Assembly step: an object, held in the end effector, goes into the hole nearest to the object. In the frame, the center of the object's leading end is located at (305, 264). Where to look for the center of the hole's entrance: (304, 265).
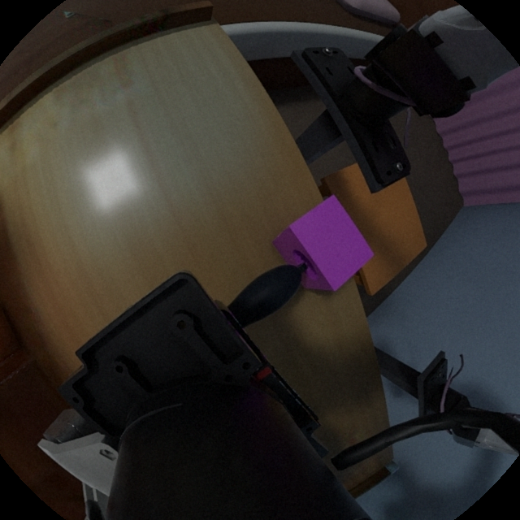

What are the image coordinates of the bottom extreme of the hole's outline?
(316, 280)

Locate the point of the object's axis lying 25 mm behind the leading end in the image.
(279, 284)

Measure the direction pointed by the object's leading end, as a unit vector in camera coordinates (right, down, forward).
[0.80, -0.57, 0.20]

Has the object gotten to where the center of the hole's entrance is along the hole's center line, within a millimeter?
yes

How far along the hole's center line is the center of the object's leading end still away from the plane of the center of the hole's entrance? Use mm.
1 mm

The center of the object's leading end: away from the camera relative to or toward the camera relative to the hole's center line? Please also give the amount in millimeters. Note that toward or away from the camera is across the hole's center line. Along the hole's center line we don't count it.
Unclear from this view: probably between 13 mm toward and 2 mm toward. A closer look or another angle would help.

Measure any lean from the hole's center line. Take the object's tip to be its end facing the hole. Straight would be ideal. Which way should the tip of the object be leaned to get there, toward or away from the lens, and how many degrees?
Toward the lens, 3°

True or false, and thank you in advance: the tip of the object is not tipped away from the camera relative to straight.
False

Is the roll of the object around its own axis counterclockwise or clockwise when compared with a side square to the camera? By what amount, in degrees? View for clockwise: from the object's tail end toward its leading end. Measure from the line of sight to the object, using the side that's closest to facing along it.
clockwise, 8°

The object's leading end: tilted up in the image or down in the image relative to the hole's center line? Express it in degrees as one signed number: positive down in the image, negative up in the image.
0
